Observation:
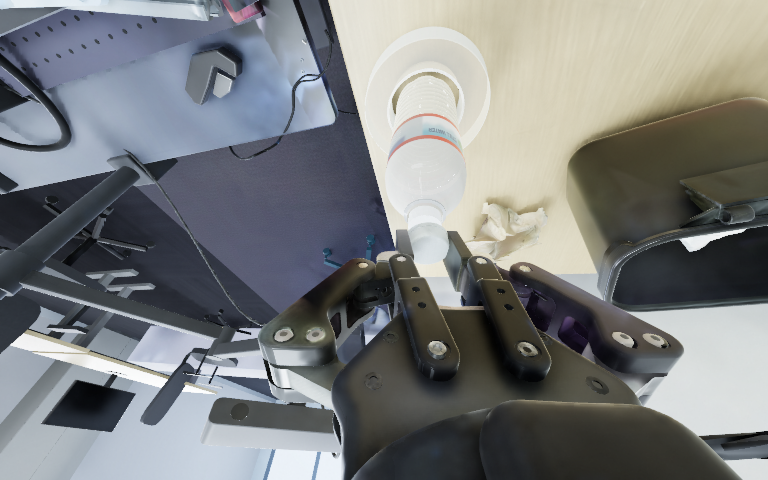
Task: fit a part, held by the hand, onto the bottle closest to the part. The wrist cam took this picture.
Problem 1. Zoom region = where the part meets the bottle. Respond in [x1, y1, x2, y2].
[370, 180, 470, 280]
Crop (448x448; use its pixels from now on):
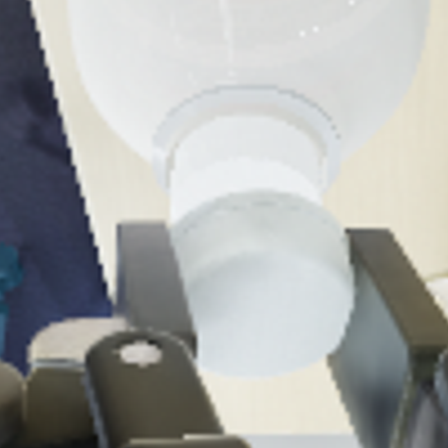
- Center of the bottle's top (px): [244, 211]
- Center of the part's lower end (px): [251, 262]
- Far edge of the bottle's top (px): [244, 260]
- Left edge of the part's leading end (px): [154, 268]
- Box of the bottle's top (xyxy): [170, 157, 320, 259]
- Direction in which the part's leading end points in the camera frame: [0.01, -0.70, 0.72]
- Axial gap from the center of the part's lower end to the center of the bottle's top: 8.7 mm
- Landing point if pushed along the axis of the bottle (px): [251, 218]
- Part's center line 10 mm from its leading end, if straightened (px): [250, 316]
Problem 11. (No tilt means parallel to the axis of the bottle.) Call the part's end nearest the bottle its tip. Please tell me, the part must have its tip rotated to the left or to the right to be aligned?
To the right.
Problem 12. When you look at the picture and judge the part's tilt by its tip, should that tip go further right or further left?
The tip should go further right.
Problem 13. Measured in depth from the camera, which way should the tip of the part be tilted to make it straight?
Toward the camera
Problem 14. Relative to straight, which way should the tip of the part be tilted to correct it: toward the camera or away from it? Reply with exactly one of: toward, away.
toward
